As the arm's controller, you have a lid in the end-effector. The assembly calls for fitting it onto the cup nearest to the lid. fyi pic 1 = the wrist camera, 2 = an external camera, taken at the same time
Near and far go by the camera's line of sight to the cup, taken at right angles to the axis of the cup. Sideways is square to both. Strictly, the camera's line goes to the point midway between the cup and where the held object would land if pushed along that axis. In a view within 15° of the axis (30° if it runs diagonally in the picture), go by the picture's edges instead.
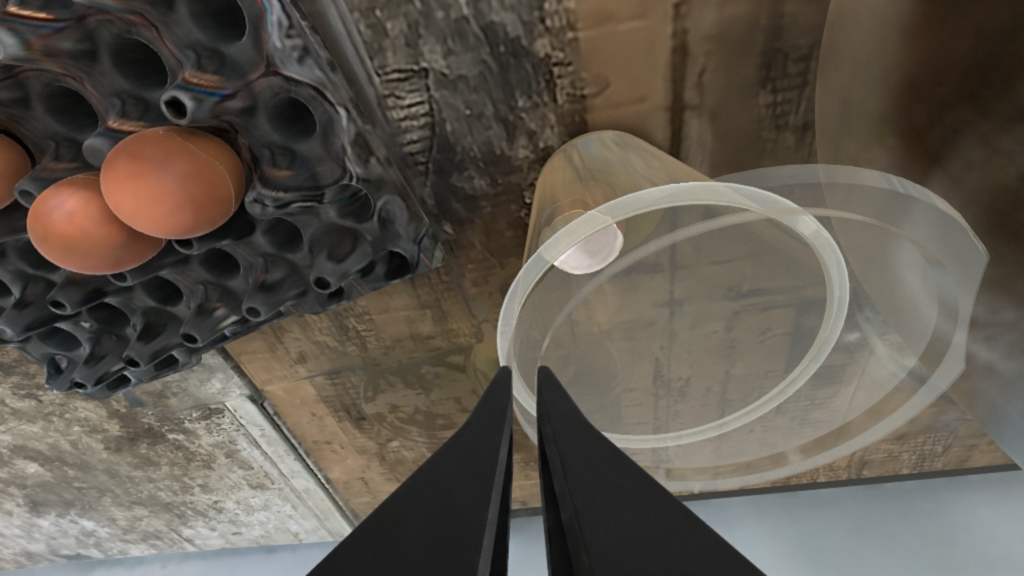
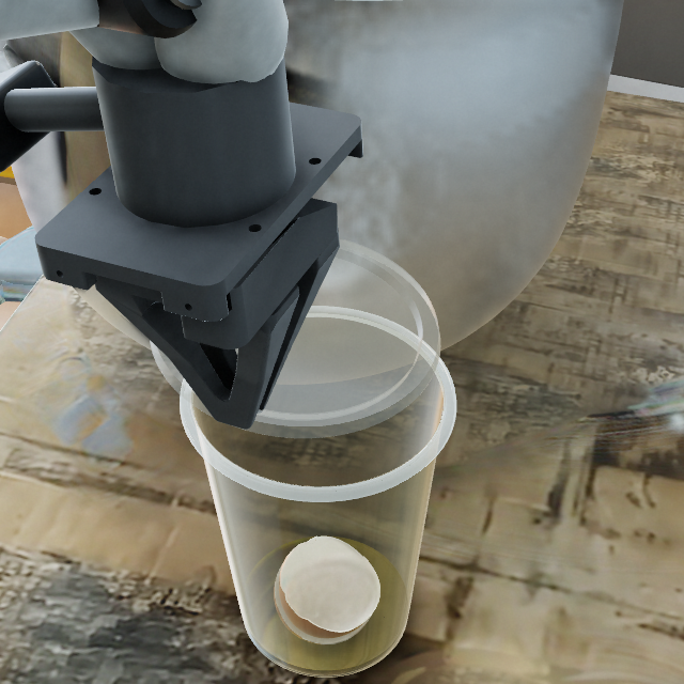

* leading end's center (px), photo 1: (720, 370)
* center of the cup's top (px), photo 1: (666, 347)
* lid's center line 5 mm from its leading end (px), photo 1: (728, 385)
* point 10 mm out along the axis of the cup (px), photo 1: (675, 370)
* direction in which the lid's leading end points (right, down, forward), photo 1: [0.01, -0.63, 0.78]
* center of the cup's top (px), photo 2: (318, 392)
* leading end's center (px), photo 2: (296, 331)
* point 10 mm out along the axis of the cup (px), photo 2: (318, 373)
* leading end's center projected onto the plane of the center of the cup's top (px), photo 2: (295, 373)
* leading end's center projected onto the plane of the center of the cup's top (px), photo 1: (692, 316)

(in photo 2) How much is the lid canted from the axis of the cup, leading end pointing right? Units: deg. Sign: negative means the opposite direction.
-3

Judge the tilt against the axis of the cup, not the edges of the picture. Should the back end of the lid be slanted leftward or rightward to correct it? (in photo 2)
It should be slanted leftward.

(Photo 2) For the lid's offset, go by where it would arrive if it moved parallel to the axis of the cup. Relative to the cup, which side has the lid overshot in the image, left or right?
Left

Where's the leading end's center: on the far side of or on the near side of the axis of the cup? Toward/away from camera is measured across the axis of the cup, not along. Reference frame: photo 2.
far side

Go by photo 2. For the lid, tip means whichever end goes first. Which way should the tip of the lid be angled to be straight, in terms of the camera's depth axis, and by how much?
Toward the camera, 2°

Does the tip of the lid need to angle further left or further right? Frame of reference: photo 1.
Further left

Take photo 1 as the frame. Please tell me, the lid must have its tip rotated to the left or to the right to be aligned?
To the left.
